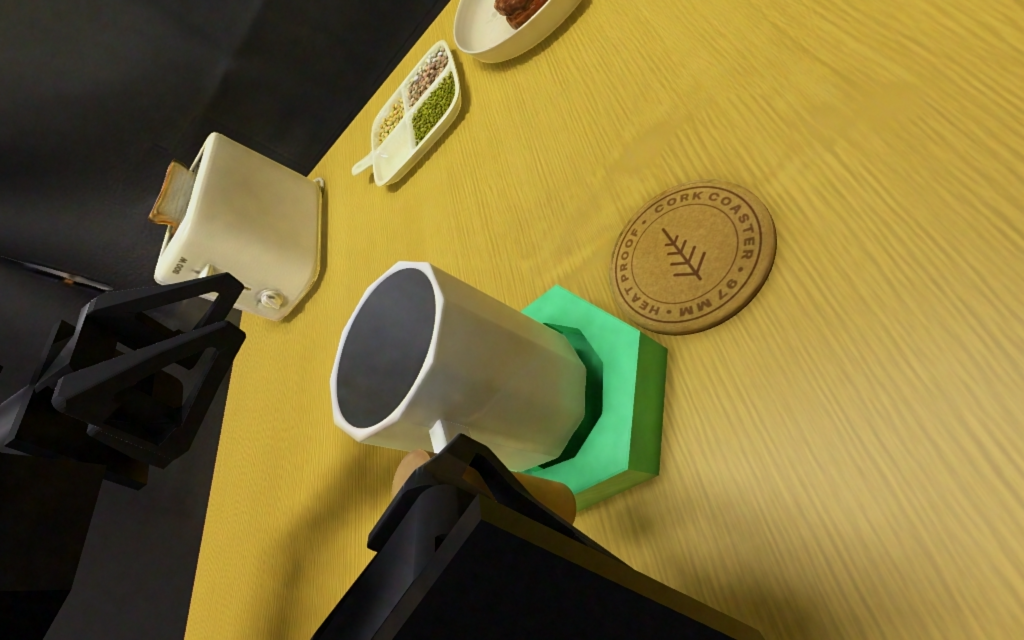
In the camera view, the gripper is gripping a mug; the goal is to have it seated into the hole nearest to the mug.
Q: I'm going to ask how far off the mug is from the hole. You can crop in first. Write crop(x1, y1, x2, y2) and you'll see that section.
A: crop(290, 160, 700, 570)
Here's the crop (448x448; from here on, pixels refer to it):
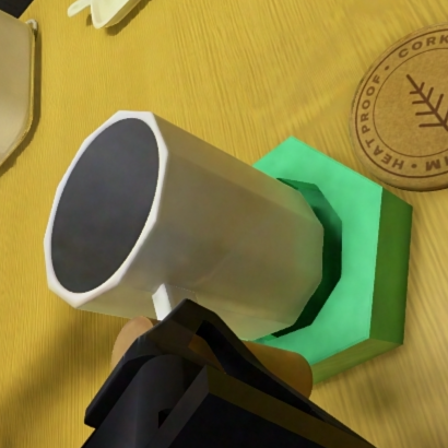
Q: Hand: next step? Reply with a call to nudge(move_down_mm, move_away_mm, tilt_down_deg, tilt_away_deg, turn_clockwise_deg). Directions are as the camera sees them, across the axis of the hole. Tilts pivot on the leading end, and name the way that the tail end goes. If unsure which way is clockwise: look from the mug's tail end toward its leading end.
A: nudge(-4.4, -4.6, 1, -1, 0)
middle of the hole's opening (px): (273, 254)
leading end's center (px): (262, 259)
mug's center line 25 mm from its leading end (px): (231, 249)
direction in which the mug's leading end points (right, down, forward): [0.66, 0.34, 0.67]
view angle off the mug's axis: 42 deg
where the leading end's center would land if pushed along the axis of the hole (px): (264, 260)
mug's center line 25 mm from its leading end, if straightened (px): (231, 249)
